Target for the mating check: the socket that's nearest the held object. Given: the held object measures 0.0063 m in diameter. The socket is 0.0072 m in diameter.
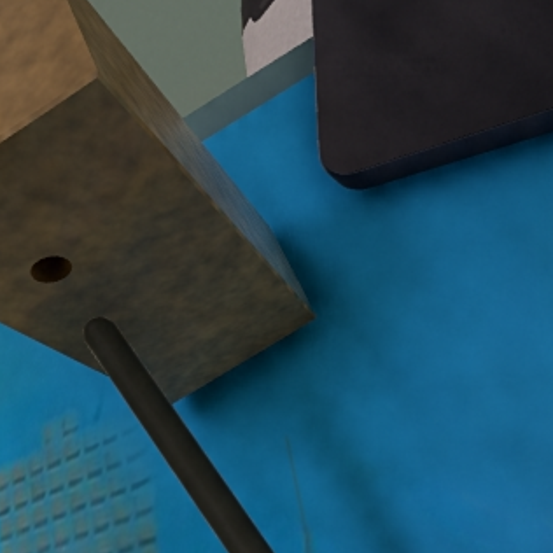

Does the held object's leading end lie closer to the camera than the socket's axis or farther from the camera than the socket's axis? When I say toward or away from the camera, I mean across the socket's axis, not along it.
farther
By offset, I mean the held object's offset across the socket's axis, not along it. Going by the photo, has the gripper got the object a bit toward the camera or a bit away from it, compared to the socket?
A bit away from the camera, 6.4 mm.
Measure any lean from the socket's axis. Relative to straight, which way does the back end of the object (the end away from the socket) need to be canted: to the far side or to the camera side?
Camera side
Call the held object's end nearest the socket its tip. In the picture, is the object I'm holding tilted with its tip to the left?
Yes
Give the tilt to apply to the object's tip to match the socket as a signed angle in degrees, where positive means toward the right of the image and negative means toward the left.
+13.7°
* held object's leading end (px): [92, 320]
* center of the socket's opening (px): [51, 269]
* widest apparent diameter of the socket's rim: 42 px
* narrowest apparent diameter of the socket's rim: 26 px
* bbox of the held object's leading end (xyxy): [79, 311, 104, 329]
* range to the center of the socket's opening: 14.0 cm
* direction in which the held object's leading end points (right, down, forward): [-0.60, -0.78, 0.21]
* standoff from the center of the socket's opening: 8.7 mm
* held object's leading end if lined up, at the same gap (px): [63, 306]
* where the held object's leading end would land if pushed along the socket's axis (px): [79, 284]
